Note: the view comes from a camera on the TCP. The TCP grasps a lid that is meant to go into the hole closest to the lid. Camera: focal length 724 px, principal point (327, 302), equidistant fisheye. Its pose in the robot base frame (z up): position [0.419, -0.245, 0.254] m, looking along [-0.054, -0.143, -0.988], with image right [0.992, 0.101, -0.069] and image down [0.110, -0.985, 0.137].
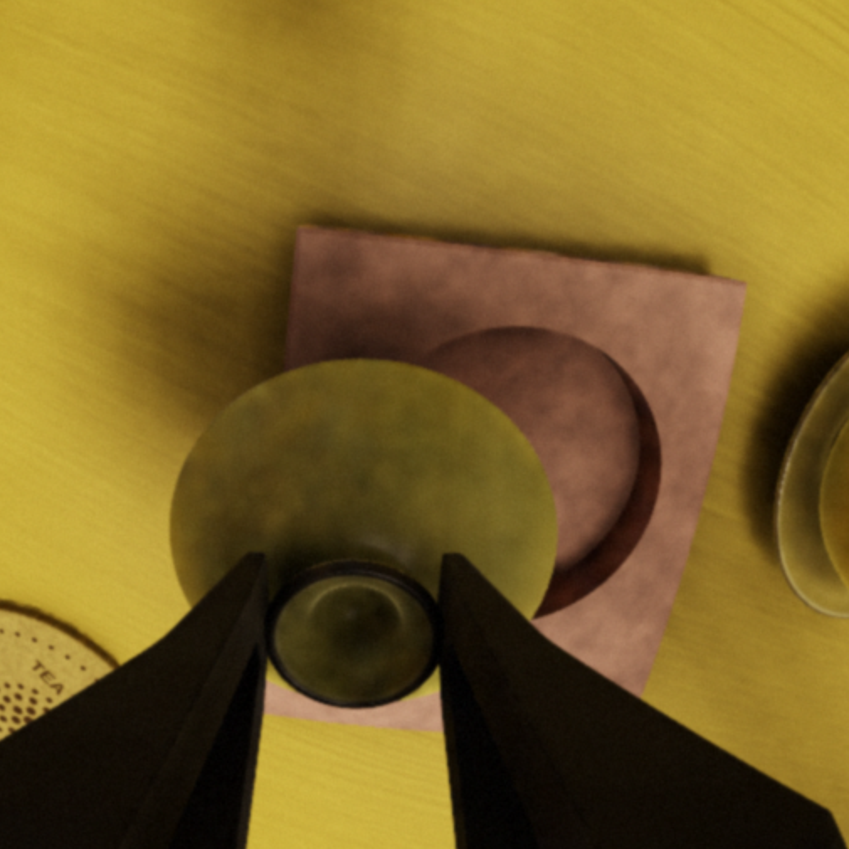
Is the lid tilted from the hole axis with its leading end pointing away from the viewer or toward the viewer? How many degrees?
0°
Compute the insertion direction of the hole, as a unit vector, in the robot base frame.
[0.00, 0.00, -1.00]
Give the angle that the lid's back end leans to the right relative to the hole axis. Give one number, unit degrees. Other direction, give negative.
-1
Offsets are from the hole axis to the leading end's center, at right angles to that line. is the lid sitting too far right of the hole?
no
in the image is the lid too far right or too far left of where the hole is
too far left
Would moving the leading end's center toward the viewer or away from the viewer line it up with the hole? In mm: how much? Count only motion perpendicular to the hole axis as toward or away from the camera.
9.2 mm away
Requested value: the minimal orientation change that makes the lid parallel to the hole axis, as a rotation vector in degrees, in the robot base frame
[0, 1, 0]
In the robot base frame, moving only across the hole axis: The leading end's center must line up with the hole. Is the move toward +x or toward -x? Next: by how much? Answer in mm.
34.6 mm +x
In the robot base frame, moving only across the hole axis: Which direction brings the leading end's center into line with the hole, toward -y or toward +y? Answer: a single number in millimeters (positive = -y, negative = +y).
-2.0
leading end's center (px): (361, 548)
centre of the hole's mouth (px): (508, 487)
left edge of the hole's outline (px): (348, 520)
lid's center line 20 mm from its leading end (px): (357, 600)
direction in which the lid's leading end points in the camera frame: [0.08, -0.13, 0.99]
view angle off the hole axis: 25°
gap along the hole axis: 35.0 mm
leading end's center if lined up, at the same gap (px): (537, 554)
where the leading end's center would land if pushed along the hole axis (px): (365, 481)
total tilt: 1°
